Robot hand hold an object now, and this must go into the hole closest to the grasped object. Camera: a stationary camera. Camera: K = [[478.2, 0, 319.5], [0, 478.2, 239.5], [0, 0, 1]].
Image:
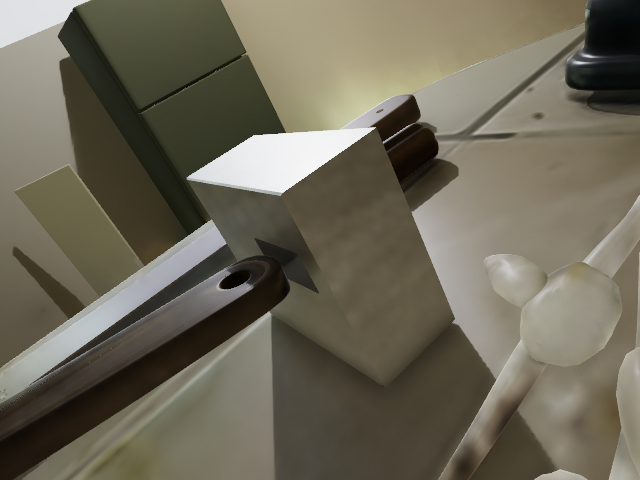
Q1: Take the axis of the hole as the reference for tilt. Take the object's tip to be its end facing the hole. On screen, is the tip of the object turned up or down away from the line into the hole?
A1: down
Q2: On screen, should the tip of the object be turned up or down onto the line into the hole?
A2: up
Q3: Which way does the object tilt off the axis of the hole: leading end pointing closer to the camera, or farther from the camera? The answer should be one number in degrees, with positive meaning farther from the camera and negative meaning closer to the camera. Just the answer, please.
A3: +3
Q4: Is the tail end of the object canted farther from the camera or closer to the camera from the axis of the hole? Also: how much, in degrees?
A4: Closer, 3°
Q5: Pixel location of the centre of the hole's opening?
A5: (284, 263)
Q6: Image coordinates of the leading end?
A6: (278, 268)
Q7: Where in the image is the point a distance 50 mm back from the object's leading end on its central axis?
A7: (108, 374)
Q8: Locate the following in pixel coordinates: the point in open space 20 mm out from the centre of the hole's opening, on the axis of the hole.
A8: (227, 307)
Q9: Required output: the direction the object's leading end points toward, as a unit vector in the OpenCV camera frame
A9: [0.78, -0.48, 0.41]
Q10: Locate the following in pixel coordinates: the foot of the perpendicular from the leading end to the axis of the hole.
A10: (278, 268)
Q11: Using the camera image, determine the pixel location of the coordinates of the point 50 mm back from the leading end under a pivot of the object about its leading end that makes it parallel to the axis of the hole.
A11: (120, 389)
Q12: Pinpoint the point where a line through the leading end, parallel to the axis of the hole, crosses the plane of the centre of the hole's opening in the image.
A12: (284, 263)
